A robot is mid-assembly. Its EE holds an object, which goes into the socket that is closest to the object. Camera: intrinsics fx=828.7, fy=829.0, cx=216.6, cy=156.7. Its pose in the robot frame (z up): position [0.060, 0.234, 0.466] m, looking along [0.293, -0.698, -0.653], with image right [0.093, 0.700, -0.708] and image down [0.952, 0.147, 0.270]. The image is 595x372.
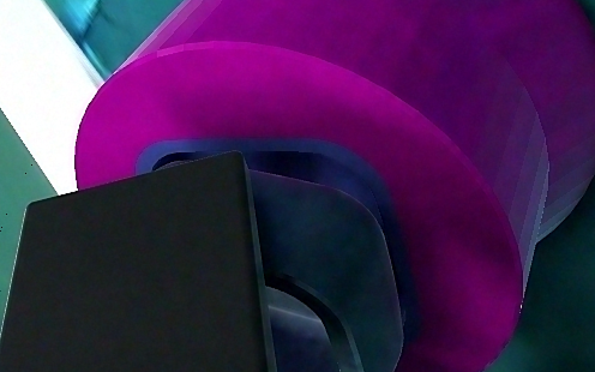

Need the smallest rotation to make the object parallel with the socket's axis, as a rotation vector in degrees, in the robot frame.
[-5, -7, 4]

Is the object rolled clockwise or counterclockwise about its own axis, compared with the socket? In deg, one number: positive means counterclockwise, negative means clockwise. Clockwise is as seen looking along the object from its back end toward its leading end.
-7

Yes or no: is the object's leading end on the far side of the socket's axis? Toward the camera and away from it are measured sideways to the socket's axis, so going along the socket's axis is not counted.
No

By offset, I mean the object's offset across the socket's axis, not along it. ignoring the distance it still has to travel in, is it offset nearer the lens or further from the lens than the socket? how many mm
nearer the lens, 9.4 mm

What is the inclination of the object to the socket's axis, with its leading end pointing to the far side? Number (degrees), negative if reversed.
-10

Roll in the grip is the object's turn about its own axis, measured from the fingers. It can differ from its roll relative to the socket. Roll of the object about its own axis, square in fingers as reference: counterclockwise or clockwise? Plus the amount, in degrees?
0°

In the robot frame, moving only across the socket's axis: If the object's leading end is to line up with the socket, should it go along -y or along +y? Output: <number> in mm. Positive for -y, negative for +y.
+6.2

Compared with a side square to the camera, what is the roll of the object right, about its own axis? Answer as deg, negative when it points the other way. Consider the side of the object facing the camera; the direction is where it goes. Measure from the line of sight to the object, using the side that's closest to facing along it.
-29

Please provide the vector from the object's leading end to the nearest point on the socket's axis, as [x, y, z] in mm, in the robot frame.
[7.0, -6.2, -0.6]

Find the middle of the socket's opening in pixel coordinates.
(274, 249)

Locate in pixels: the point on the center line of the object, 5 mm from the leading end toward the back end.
(273, 268)

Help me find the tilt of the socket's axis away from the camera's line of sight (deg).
50

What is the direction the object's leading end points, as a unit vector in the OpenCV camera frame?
[0.46, -0.70, 0.55]

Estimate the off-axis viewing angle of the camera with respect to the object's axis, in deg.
59

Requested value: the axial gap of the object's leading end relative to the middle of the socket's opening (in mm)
4.9

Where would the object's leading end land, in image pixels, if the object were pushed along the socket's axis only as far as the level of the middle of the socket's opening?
(303, 212)
